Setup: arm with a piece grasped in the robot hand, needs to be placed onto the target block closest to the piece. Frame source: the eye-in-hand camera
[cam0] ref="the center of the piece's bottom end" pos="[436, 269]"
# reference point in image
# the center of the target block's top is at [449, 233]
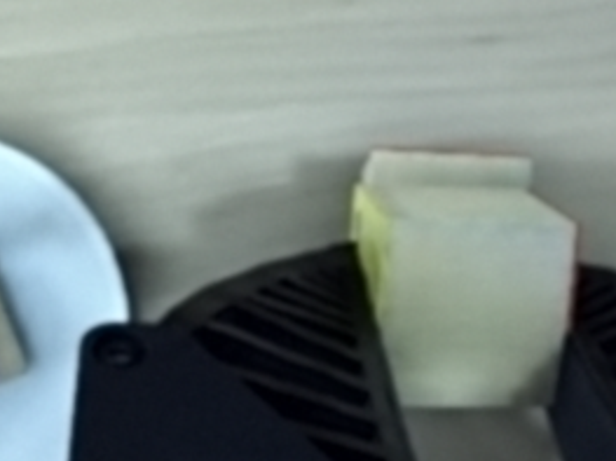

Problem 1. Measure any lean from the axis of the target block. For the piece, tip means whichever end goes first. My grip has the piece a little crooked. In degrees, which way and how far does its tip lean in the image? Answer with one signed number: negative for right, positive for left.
5°
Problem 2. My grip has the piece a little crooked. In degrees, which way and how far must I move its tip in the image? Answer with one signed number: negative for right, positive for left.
-5°
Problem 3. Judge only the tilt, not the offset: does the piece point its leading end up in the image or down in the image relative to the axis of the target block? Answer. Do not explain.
up
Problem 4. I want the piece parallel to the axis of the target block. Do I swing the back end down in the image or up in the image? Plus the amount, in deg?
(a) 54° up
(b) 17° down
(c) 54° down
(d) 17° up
d
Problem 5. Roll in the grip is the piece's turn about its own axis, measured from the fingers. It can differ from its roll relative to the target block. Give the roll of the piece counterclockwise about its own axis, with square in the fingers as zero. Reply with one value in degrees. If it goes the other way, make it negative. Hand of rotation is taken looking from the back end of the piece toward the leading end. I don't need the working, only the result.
0
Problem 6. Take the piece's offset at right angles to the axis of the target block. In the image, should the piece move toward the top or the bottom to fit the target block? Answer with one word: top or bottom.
top
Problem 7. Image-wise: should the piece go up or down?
Up
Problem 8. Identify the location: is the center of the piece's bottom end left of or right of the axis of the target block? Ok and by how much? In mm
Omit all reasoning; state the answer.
left, 3 mm
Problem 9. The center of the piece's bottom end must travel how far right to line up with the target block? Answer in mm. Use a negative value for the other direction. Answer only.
3
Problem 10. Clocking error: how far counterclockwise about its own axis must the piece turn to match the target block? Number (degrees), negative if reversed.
-1
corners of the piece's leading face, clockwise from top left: [355, 183], [527, 189], [512, 350], [344, 348]
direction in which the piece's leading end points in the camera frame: [-0.03, -0.14, 0.99]
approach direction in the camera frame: [0.06, 0.16, 0.98]
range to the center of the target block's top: 21.9 cm
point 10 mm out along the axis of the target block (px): [457, 228]
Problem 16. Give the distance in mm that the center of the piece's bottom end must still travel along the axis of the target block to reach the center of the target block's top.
Hard to tell from nearly end-on: roughly 0 to 15 mm. A side view would help.
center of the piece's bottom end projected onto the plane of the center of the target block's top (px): [432, 271]
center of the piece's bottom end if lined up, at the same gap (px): [454, 230]
